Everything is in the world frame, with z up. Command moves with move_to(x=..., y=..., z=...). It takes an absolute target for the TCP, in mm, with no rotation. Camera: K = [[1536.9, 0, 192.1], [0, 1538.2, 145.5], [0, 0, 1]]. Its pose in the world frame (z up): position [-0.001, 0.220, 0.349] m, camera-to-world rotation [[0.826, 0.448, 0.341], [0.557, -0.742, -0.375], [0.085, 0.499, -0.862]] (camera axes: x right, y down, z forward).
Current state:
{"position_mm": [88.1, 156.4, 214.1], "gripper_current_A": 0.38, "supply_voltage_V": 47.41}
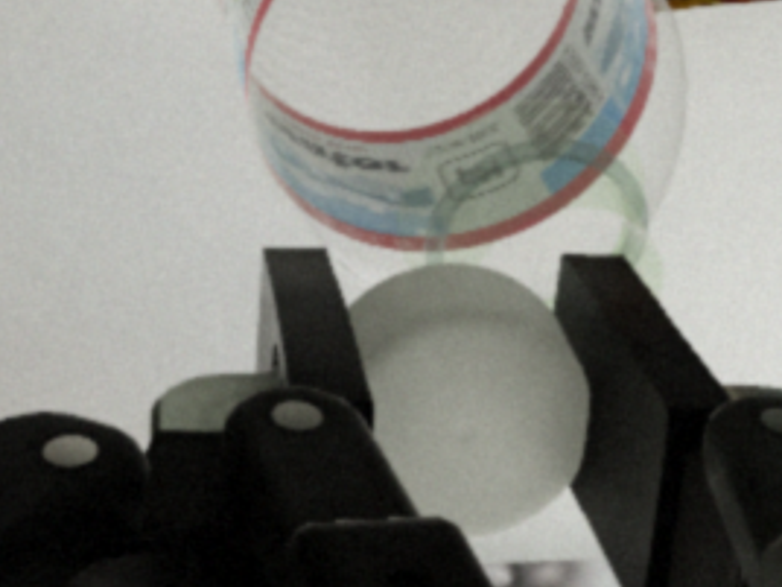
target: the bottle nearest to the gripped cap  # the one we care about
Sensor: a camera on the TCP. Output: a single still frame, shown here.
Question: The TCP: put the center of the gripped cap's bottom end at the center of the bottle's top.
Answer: move_to(x=104.7, y=165.3, z=185.9)

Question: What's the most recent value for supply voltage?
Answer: 47.41 V
